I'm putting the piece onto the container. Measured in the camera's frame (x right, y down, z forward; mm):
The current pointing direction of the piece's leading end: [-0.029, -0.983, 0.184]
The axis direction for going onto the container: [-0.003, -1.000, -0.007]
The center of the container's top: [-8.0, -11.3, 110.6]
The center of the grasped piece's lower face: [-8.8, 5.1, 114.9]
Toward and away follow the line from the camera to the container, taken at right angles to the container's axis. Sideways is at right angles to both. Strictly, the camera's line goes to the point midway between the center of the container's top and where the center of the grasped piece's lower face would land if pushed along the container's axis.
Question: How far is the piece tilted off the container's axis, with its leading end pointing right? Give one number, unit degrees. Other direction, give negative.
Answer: -1
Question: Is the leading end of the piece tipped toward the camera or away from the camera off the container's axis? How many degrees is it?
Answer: 11 deg away
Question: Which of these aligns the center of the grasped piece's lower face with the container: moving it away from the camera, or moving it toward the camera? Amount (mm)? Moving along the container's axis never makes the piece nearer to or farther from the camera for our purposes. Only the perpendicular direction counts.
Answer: 4.3 mm toward
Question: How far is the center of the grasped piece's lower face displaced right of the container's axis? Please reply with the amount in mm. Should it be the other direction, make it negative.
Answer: -0.5
